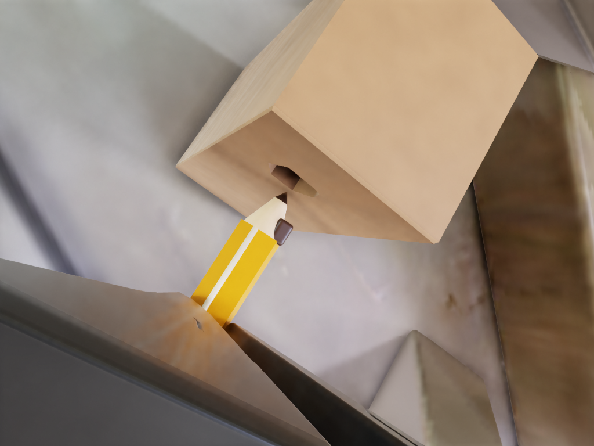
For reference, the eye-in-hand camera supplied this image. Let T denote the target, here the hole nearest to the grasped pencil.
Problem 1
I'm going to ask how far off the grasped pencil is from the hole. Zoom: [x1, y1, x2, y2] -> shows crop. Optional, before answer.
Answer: [170, 160, 400, 390]
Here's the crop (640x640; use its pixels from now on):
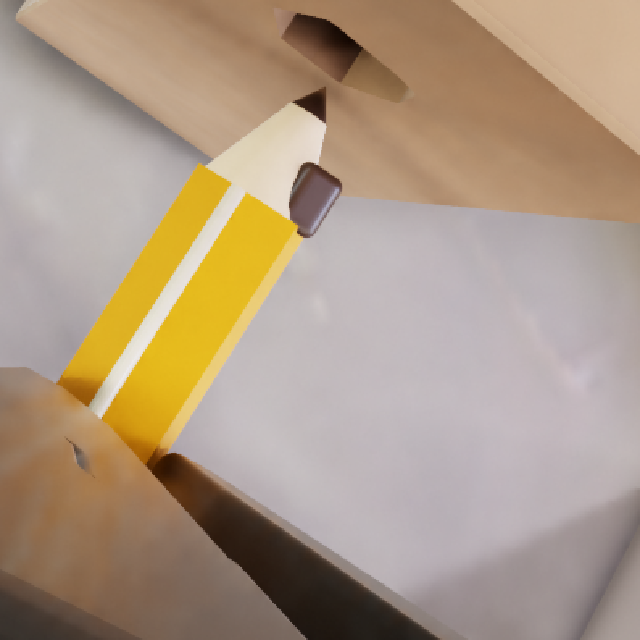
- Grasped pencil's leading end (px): (325, 86)
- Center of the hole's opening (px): (340, 57)
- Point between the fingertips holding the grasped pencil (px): (95, 466)
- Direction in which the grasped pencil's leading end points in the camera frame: [0.53, -0.84, 0.09]
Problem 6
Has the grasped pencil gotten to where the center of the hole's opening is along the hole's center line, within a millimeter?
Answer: Yes
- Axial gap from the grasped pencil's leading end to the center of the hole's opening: 0.0 mm
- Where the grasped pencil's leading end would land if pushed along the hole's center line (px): (326, 86)
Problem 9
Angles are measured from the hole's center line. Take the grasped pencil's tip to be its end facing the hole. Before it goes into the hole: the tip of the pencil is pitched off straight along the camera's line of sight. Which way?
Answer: Toward the lens
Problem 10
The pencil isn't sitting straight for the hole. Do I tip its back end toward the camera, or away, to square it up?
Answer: Toward
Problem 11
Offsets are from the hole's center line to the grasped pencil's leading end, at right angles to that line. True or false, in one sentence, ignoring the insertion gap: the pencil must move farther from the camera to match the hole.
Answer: False, it must not move farther from the camera.
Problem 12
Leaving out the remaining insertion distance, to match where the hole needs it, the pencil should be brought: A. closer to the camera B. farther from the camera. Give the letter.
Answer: A
